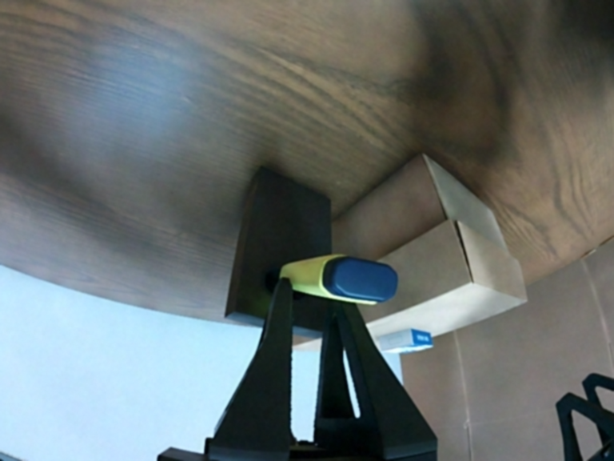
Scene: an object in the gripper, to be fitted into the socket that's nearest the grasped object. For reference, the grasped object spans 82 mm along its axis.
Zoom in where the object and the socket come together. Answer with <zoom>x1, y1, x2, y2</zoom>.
<zoom>230, 120, 450, 340</zoom>
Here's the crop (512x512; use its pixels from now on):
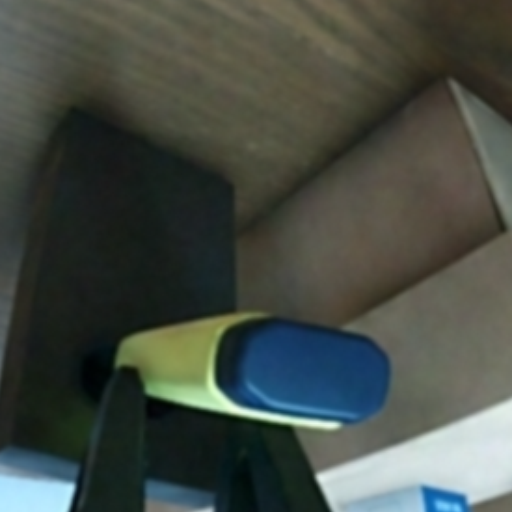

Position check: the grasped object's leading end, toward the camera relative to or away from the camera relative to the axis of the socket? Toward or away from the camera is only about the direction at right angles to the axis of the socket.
Away

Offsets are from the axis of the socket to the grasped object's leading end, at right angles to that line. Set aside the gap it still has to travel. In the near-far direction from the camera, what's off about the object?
It's too far from the camera.

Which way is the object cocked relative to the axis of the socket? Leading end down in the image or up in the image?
Up

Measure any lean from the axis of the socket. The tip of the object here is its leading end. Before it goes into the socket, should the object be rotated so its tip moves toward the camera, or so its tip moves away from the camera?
It should be rotated so its tip moves toward the camera.

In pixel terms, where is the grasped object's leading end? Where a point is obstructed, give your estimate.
[166, 367]

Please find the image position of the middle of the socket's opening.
[130, 382]

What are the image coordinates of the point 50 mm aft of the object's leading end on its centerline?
[232, 369]

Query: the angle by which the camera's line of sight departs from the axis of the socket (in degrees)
37 degrees

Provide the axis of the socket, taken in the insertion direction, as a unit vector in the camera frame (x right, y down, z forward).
[-0.57, 0.46, 0.68]

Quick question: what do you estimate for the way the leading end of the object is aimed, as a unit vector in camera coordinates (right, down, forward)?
[-0.23, 0.15, 0.96]

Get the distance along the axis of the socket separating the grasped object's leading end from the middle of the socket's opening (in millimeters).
11 mm

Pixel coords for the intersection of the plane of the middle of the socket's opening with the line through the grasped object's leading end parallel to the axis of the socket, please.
[142, 381]

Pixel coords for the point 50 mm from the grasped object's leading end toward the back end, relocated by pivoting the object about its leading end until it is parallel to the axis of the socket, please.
[320, 271]
